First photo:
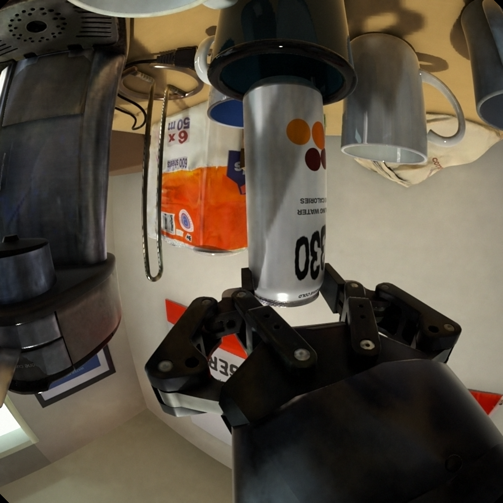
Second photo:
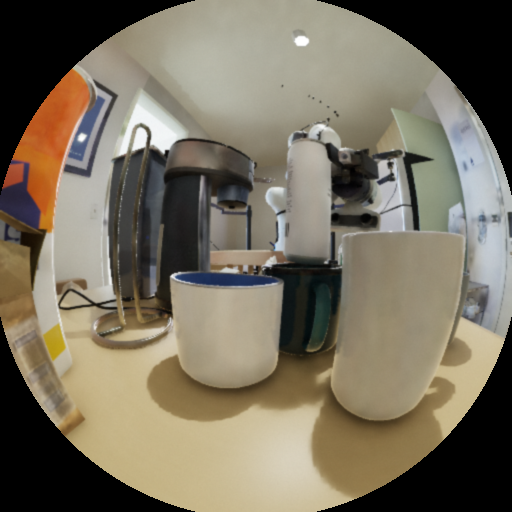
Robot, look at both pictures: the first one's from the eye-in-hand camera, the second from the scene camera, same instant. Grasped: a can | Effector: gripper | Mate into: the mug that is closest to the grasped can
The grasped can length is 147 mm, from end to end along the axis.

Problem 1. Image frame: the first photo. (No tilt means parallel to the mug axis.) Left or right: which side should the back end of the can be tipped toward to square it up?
Left

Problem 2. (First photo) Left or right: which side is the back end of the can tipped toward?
Right
